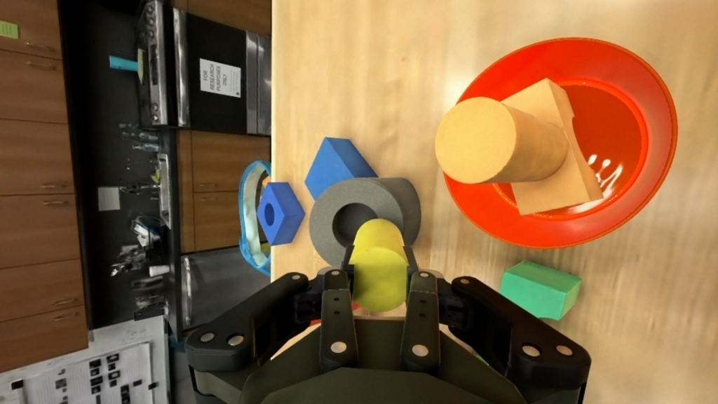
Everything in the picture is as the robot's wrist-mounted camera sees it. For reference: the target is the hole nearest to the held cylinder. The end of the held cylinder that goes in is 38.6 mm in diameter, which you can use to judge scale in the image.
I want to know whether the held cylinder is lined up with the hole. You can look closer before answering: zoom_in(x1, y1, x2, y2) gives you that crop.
zoom_in(330, 170, 470, 310)
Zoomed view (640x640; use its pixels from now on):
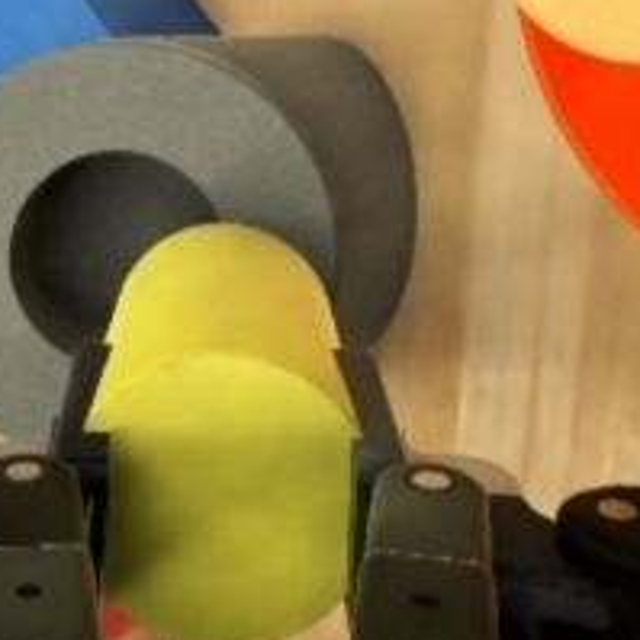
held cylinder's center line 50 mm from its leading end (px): (223, 430)
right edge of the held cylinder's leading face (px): (334, 331)
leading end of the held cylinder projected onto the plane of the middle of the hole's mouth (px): (223, 322)
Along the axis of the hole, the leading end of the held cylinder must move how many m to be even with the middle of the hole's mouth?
Hard to tell from nearly end-on: about 0.0000 to 0.0150 m. A side view would help.
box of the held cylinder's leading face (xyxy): [115, 222, 331, 433]
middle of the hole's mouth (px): (118, 260)
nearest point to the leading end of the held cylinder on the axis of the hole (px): (115, 266)
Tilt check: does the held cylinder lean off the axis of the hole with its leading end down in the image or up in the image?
up
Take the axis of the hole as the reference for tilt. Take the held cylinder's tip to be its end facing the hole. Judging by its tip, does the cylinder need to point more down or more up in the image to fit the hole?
down
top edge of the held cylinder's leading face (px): (224, 222)
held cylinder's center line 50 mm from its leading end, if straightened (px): (223, 412)
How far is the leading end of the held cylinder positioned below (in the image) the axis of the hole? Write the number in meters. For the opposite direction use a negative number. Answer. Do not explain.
0.0111
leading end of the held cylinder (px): (223, 329)
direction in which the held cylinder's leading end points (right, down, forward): [0.07, -0.15, 0.99]
